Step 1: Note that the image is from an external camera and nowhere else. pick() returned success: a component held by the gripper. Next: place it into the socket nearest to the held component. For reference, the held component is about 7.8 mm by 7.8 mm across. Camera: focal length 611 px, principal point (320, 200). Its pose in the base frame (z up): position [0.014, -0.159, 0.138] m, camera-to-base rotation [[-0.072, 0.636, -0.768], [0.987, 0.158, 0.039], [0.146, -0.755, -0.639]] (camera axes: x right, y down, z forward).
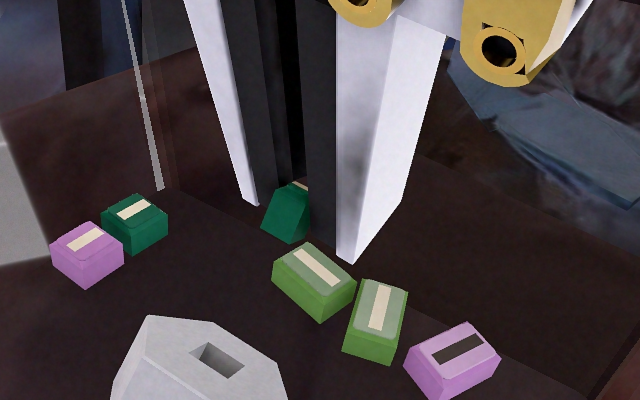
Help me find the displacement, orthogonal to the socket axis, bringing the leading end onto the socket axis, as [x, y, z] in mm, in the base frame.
[-1.4, 0.4, -1.0]
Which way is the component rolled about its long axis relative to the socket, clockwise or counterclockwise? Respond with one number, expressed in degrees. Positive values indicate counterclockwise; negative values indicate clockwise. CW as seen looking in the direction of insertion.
-5
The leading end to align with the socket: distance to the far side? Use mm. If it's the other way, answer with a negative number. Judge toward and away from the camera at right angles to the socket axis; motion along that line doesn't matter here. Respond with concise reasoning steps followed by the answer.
Leading end at (282, 233), socket at (217, 359)
Gap along the axis ≈ 34.1 mm
Pushed straight in, it lands at (214, 361)
Its miss has a component of 3.1 px to the near side
Scale that way ≈ 1.84 px/mm
Offset = 3.1 / 1.84 = 1.7 mm
Answer: 1.7
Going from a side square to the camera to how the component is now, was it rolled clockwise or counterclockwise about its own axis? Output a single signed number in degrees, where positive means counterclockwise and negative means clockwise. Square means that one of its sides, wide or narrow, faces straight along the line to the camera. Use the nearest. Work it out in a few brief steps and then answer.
Across its leading end, its midline runs from (268, 225) to (296, 241)
Square to the camera, that would run from (266, 226) to (298, 239)
So it's rolled about 20° clockwise
Answer: -20
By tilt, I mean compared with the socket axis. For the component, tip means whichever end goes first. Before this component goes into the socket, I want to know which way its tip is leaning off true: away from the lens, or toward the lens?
Away from the lens
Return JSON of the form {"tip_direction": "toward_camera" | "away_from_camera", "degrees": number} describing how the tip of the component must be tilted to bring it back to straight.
{"tip_direction": "toward_camera", "degrees": 9}
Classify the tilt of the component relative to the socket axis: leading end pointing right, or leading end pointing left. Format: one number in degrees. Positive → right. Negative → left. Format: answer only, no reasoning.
5
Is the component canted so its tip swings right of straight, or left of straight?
Right
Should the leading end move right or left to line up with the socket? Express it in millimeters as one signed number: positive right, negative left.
0.3
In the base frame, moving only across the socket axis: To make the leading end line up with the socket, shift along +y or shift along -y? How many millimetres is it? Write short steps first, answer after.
Move right ≈ 0.3 mm, along [0.21, 0.95, -0.24]
Move to the far side ≈ 1.7 mm, along [-0.84, 0.05, -0.54]
y: 0.3 × 0.95 + 1.7 × 0.05 = 0.4 mm
Answer: +y, 0.4 mm
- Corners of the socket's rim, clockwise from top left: (188, 352), (208, 341), (245, 365), (227, 379)
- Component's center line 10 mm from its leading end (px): (298, 193)
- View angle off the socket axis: 66°
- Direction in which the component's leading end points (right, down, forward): [-0.38, 0.89, 0.27]
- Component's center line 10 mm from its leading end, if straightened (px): (302, 194)
